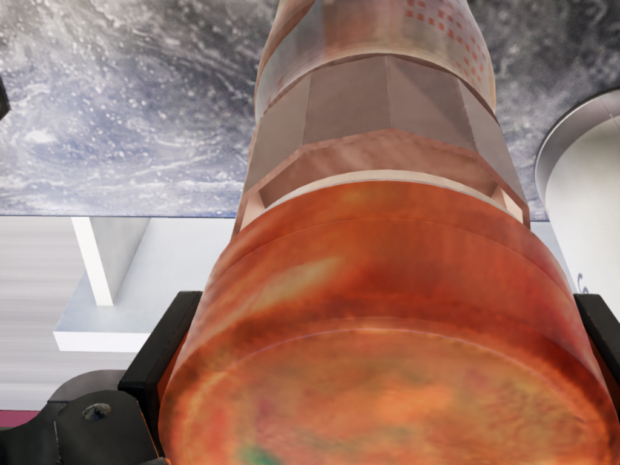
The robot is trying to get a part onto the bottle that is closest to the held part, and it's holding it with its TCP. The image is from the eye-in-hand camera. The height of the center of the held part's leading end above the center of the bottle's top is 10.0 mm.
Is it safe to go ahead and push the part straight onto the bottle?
No. Tilt the part's tail end 2° right, pivoting on its leading end. Move the part 0.6 mm left and 3.0 mm toward the camera. Then push it straight on.
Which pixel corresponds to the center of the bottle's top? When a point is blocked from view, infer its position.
x=378, y=265
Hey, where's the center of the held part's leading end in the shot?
x=383, y=308
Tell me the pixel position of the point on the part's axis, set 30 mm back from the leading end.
x=382, y=432
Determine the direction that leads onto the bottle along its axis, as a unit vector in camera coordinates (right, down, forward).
[0.06, -0.60, 0.80]
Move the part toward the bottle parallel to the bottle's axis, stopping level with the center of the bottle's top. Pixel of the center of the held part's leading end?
x=382, y=276
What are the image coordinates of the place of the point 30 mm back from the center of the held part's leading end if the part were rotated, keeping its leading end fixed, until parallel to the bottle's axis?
x=389, y=431
